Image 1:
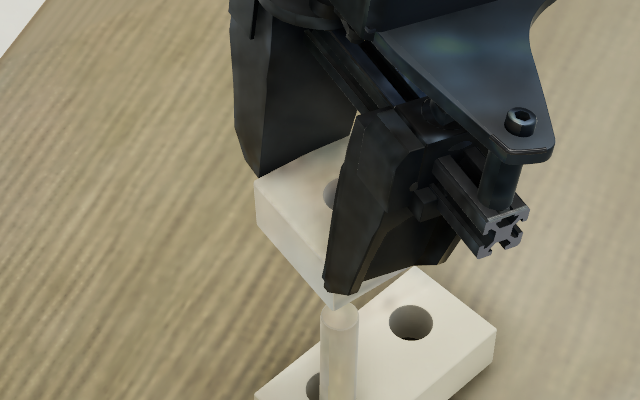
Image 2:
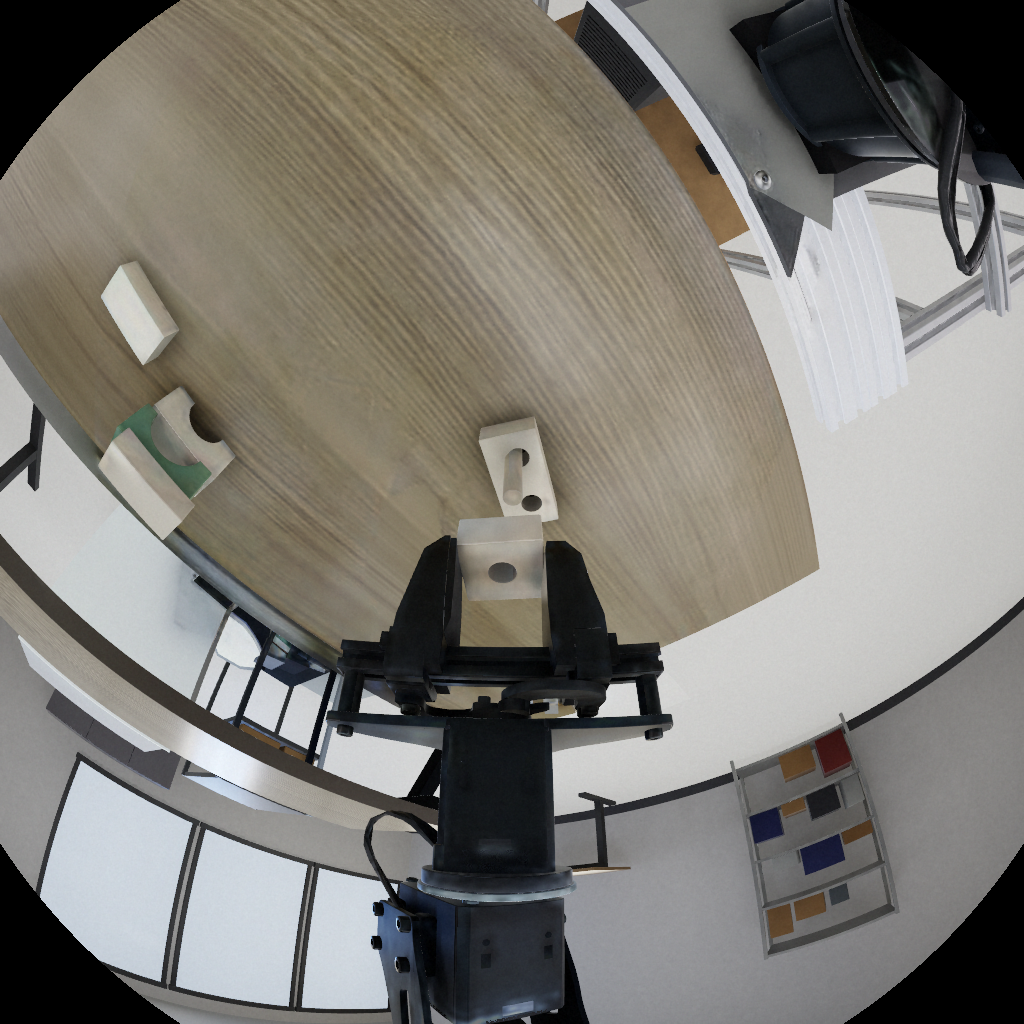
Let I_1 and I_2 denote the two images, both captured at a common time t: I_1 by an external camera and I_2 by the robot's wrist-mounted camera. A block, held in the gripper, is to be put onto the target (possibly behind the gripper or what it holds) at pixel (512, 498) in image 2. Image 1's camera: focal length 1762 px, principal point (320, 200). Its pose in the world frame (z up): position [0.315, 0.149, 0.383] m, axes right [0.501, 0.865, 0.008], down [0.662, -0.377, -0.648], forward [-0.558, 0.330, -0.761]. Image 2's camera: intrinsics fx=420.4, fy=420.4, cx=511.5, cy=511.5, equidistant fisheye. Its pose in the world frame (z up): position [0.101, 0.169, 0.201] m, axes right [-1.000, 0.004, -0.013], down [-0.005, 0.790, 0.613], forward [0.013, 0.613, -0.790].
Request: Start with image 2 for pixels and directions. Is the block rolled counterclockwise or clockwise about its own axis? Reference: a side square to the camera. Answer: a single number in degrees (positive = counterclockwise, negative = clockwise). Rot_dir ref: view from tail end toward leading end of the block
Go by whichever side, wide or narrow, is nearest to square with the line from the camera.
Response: 7
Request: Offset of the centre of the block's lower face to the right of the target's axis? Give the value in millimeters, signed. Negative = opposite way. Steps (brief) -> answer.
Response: Leading end at (503, 546), target at (512, 498)
Gap along the axis ≈ 32.3 mm
Pushed straight on, it lands at (505, 497)
Its miss has a component of 7.0 px left
Scale that way ≈ 2.23 px/mm
Offset = 7.0 / 2.23 = 3.1 mm
Final answer: -3.1
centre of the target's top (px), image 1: (339, 314)
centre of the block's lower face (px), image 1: (348, 237)
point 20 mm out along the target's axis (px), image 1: (341, 261)
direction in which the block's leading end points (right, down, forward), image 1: [0.03, 0.64, 0.77]
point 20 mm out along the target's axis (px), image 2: (512, 526)
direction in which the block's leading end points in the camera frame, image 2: [0.00, -0.59, 0.81]
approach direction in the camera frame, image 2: [0.01, -0.61, 0.79]
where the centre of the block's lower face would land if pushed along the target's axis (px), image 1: (345, 324)
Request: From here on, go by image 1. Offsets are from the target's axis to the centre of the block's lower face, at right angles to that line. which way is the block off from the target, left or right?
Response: right
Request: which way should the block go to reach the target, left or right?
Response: left
